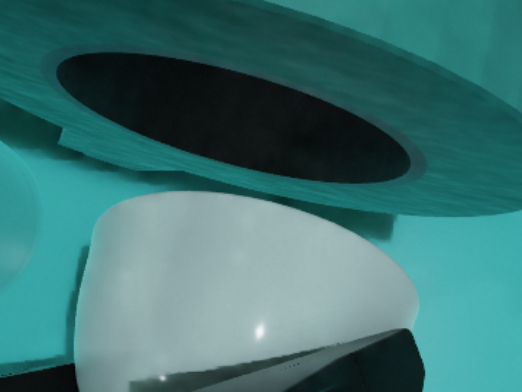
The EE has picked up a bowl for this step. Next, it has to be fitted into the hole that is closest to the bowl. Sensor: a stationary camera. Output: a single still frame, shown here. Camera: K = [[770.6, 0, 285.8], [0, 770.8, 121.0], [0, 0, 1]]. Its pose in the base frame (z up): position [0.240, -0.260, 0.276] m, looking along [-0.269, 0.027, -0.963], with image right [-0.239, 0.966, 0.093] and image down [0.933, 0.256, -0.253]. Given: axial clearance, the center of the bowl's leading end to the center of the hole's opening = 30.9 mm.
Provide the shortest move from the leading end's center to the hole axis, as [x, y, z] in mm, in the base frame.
[0.0, -14.1, 20.1]
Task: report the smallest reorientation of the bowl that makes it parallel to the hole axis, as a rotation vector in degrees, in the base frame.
[0, 19, 0]
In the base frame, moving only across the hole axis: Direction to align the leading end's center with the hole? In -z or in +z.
+z
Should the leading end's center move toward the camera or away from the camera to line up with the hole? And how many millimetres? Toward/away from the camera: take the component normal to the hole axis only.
Toward, 20.2 mm
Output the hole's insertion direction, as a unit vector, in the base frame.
[-1.00, 0.00, 0.00]
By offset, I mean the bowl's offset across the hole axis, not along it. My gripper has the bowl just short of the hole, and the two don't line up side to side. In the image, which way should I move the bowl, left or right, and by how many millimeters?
Left, 14.1 mm
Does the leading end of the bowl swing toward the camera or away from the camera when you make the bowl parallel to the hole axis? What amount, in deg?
Toward, 19 deg
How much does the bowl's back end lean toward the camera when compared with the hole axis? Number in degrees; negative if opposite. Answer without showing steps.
+19
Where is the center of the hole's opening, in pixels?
(233, 128)
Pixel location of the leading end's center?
(253, 277)
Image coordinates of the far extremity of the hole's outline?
(229, 164)
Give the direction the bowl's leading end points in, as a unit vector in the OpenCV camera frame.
[0.20, -0.80, 0.57]
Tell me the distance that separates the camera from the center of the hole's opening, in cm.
18.3 cm
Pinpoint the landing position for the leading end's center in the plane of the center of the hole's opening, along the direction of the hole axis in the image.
(283, 161)
